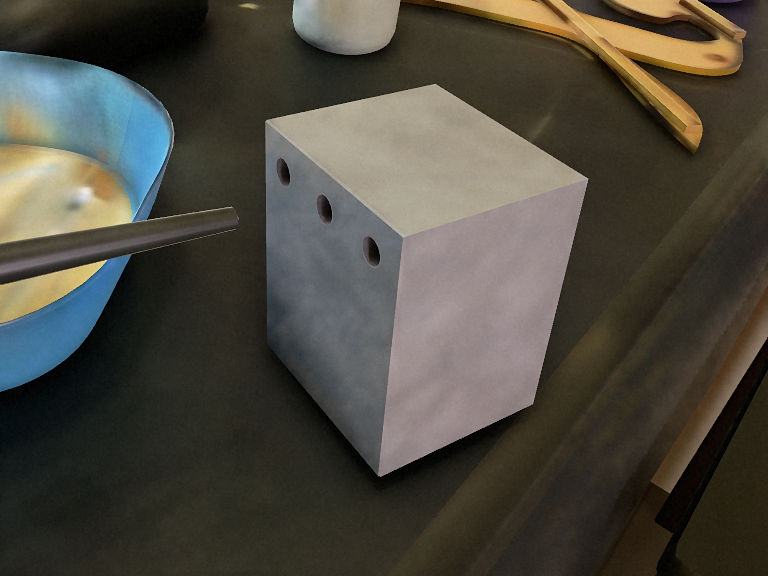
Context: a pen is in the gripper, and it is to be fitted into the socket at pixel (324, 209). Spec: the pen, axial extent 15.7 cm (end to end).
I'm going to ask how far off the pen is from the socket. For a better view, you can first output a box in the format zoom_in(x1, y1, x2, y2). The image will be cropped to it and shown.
zoom_in(60, 20, 450, 410)
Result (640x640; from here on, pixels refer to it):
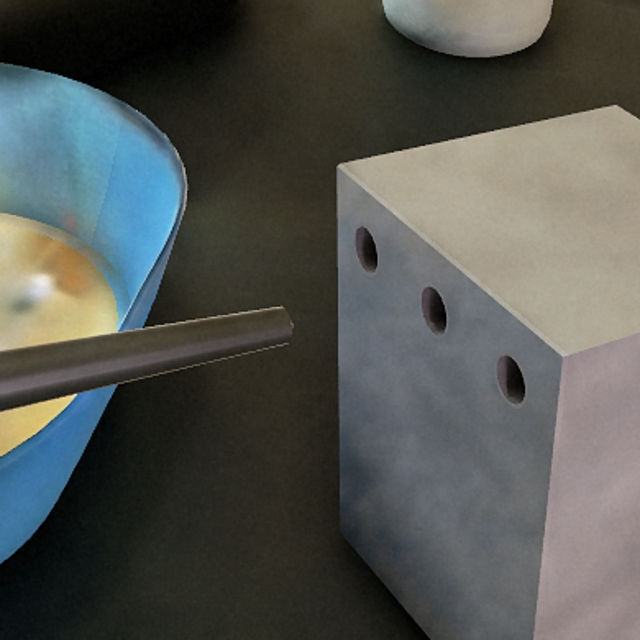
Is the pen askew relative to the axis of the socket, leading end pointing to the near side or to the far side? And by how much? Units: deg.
3 degrees to the far side
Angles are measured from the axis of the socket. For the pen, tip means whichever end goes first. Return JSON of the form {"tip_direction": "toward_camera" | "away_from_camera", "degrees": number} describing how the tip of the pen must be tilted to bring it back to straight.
{"tip_direction": "toward_camera", "degrees": 3}
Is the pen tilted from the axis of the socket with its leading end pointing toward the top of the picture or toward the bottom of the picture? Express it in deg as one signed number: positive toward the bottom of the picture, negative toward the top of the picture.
4
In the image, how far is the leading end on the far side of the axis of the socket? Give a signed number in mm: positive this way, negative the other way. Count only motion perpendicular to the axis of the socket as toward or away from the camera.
-7.3
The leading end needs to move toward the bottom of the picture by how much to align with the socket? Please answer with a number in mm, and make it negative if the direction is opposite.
2.8
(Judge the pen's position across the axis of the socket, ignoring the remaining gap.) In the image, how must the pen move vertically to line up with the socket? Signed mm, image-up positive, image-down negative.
-2.8 mm
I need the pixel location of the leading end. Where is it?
(292, 323)
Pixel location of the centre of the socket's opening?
(433, 310)
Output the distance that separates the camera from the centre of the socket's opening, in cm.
16.7 cm
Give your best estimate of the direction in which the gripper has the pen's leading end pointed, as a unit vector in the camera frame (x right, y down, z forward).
[0.81, -0.22, 0.55]
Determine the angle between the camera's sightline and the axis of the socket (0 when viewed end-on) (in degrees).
63
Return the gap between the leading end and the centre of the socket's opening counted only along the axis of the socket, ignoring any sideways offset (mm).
20.4
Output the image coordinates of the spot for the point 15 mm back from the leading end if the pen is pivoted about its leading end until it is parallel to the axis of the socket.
(157, 360)
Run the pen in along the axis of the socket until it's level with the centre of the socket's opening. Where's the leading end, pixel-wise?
(455, 279)
